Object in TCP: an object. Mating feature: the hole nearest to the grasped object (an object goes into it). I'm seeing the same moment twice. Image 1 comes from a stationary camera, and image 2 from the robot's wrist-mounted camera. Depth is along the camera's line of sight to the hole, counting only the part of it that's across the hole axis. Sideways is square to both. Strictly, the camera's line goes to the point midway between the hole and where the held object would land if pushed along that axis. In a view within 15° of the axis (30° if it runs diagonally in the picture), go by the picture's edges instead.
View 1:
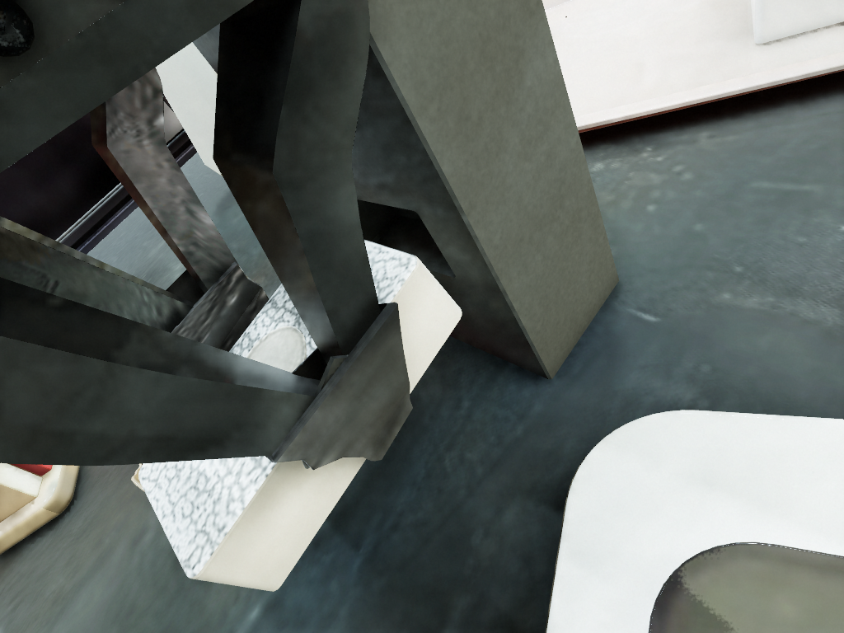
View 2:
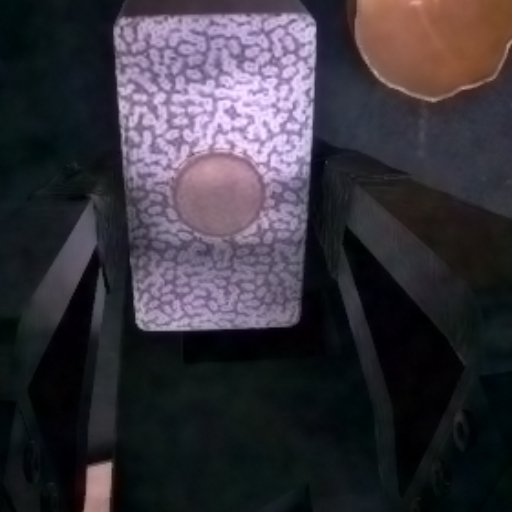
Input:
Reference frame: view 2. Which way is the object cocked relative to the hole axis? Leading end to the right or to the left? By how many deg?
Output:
0°
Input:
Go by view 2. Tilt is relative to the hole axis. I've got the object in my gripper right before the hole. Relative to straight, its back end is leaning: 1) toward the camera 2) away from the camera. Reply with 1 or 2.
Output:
2
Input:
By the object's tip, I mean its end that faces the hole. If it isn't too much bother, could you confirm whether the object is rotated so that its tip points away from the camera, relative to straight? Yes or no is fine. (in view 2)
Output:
No
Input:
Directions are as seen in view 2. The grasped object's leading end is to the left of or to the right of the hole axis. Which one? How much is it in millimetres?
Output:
10.2 mm left
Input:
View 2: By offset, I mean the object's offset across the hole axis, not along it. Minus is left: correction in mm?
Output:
10.2 mm
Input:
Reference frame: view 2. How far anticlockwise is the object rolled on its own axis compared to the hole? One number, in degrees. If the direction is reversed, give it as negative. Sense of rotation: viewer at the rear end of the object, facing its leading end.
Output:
0
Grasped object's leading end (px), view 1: (393, 266)
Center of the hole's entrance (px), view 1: (387, 233)
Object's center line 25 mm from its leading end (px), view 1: (329, 353)
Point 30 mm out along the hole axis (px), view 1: (309, 322)
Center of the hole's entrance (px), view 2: (258, 326)
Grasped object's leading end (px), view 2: (216, 302)
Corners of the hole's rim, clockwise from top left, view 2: (180, 298), (326, 291), (342, 354), (181, 363)
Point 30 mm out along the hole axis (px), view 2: (263, 228)
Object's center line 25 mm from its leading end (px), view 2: (216, 210)
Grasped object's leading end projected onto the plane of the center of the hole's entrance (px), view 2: (216, 327)
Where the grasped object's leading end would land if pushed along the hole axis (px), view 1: (414, 241)
